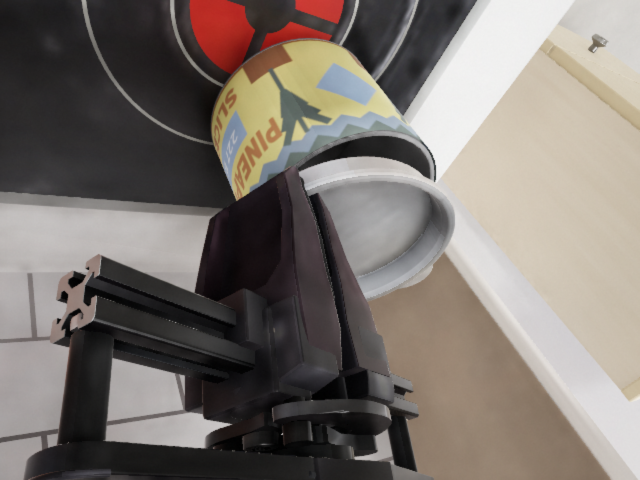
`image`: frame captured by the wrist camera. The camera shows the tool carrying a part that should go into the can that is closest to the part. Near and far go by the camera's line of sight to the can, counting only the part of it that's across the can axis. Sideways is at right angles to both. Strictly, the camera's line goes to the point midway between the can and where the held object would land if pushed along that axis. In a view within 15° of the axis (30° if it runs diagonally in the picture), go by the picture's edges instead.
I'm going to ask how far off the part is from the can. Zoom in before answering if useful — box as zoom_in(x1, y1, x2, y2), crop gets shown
zoom_in(140, 70, 510, 440)
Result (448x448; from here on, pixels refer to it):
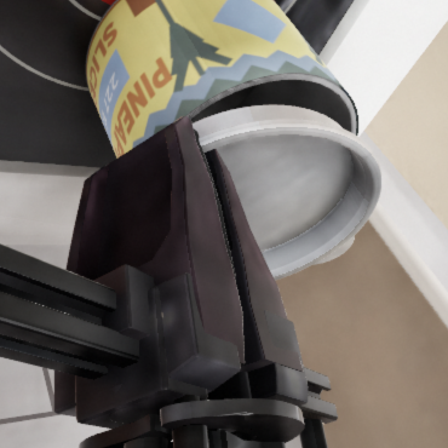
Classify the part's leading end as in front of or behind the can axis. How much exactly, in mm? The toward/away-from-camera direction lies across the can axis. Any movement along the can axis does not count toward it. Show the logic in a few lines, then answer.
Leading end at [241, 190], can at [252, 171]
Gap along the axis ≈ 8.8 mm
Pushed straight in, it lands at [228, 166]
Its miss has a component of 16.7 px toward the viewer
Scale that way ≈ 2.34 px/mm
Offset = 16.7 / 2.34 = 7.1 mm
=> in front, 7.1 mm
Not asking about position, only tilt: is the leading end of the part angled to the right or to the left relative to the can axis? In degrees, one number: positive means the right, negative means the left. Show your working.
Leading end at [241, 190]
10 mm back along its center line: [251, 223]
If it were straight, that would be at [258, 220]
The difference has a component of 7.3 px to the left
At about 4.21 px/mm, that's 7.3 / 4.21 = 1.7 mm
Its back end leans asin(1.7 / 10) = 10° that way, so its leading end points to the right
=> 10
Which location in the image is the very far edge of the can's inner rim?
[280, 222]
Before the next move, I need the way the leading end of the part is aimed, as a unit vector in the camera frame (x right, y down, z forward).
[-0.21, -0.79, 0.58]
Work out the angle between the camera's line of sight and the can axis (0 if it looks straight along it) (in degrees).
53°
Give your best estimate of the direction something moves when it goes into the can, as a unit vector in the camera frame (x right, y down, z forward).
[-0.37, -0.72, 0.58]
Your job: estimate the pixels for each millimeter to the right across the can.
3.8
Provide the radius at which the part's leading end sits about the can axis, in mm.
8.6 mm
